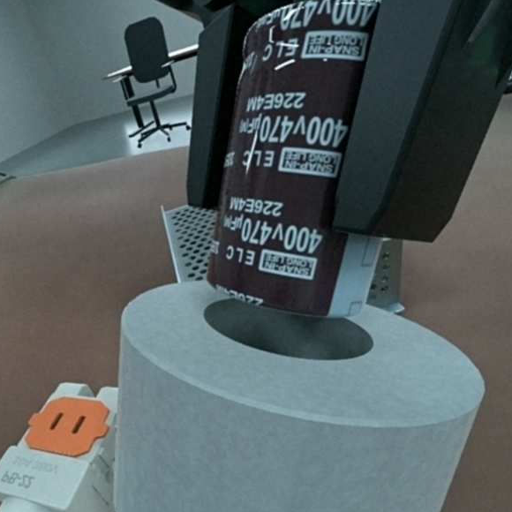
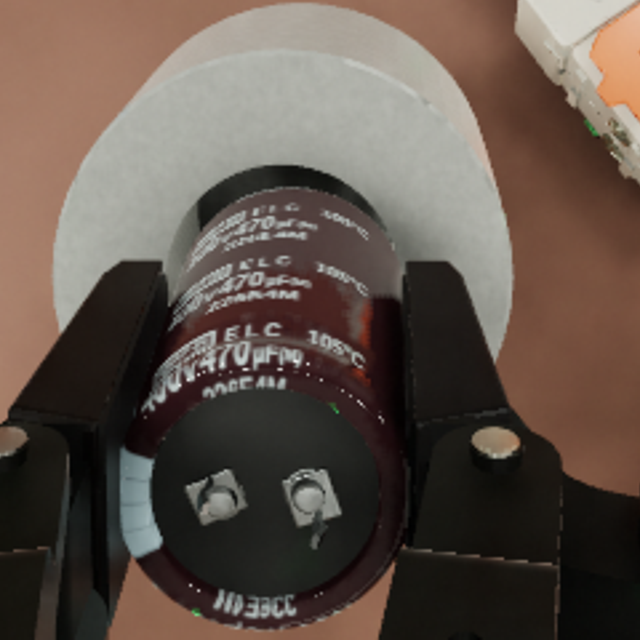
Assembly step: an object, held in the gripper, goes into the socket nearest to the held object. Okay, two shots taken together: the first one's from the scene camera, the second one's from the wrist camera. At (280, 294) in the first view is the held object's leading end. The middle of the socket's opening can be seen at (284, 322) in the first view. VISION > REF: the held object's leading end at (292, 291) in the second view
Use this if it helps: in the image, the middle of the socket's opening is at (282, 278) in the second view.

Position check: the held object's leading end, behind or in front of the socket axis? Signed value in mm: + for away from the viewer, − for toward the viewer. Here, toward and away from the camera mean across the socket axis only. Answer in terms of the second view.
-0.7
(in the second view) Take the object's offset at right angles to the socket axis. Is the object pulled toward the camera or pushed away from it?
pulled
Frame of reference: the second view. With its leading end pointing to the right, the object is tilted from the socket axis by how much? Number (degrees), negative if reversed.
-1
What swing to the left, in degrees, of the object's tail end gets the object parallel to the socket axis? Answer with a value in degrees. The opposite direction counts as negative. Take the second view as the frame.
1
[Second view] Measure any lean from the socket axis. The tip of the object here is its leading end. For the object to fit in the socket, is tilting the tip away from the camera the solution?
Yes
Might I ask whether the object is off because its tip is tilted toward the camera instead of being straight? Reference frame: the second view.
Yes
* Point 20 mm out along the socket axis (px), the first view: (301, 226)
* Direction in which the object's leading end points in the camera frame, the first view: [-0.14, 0.96, 0.24]
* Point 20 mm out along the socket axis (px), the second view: (269, 337)
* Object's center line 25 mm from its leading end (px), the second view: (279, 387)
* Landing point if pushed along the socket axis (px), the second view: (295, 276)
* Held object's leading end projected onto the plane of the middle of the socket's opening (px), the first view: (275, 319)
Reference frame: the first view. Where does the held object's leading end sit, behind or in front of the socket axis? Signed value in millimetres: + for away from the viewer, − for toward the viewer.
0.9
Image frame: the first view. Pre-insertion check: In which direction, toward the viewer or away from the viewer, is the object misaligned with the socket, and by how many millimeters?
Away from the viewer, 0.9 mm
